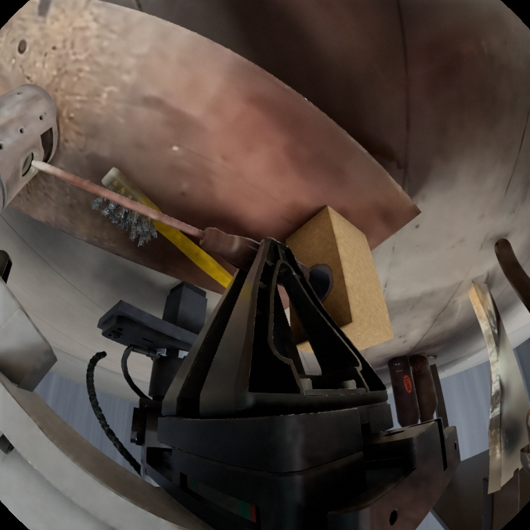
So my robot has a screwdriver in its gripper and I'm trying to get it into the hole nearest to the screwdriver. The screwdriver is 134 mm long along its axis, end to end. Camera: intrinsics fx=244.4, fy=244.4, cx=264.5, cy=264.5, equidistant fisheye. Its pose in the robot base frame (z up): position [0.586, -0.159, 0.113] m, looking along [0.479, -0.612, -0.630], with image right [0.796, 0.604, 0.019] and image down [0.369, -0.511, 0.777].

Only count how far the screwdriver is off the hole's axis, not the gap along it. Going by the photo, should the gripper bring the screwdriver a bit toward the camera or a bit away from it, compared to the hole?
A bit toward the camera, 6 mm.
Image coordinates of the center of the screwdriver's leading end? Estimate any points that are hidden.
x=302, y=279
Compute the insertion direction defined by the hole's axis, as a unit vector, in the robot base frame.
[1.00, 0.00, 0.00]
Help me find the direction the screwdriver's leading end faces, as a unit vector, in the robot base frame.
[1.00, 0.00, -0.03]
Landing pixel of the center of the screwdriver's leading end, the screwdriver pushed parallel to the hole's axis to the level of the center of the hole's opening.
x=307, y=281
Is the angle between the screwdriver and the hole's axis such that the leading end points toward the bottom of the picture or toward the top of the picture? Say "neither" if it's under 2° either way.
neither
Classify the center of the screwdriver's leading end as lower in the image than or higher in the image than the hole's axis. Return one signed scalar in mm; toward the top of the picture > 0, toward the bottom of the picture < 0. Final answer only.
0
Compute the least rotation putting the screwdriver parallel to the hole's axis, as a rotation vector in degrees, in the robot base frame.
[0, -2, 0]
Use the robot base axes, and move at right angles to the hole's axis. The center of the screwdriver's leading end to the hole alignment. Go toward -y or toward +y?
+y
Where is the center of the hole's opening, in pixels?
x=314, y=285
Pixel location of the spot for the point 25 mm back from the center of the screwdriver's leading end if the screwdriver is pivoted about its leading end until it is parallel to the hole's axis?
x=263, y=260
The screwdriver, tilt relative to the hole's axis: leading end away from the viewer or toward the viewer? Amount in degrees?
1° away
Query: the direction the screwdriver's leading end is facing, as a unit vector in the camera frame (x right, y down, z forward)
[0.80, 0.34, 0.50]
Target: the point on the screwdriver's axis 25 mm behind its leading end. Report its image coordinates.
x=263, y=262
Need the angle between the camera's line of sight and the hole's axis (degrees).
49
